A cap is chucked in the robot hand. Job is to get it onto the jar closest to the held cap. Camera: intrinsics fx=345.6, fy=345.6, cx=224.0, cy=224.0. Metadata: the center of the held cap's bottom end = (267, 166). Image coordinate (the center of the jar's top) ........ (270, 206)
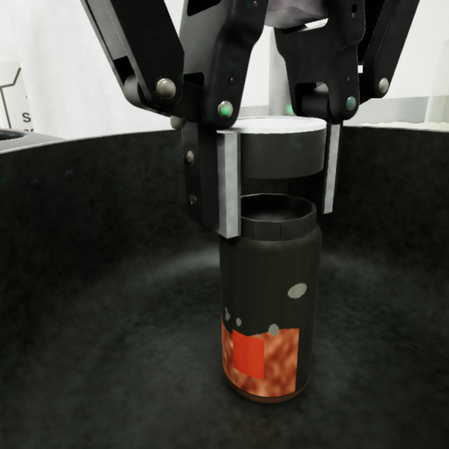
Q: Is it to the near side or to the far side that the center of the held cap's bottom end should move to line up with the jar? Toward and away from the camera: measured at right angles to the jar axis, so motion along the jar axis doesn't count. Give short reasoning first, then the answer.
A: Bottom at (267, 166), jar at (270, 206)
Gap along the axis ≈ 14.8 mm
Pushed straight on, it lands at (266, 202)
Its miss has a component of 3.2 px to the far side
Scale that way ≈ 0.79 px/mm
Offset = 3.2 / 0.79 = 4.1 mm
Final answer: near side
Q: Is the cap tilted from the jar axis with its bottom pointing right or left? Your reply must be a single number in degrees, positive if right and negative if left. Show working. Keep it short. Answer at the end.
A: Bottom at (267, 166)
10 mm back along its center line: (268, 139)
If it were straight, that would be at (268, 139)
The difference has a component of 0.0 px right
At about 2.68 px/mm, that's 0.0 / 2.68 = 0.0 mm
Its top leans asin(0.0 / 10) = 0° that way
Final answer: 0
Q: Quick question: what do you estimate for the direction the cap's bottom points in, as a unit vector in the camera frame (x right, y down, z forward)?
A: [0.02, 0.93, 0.37]
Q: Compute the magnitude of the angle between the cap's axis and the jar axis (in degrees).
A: 0 deg
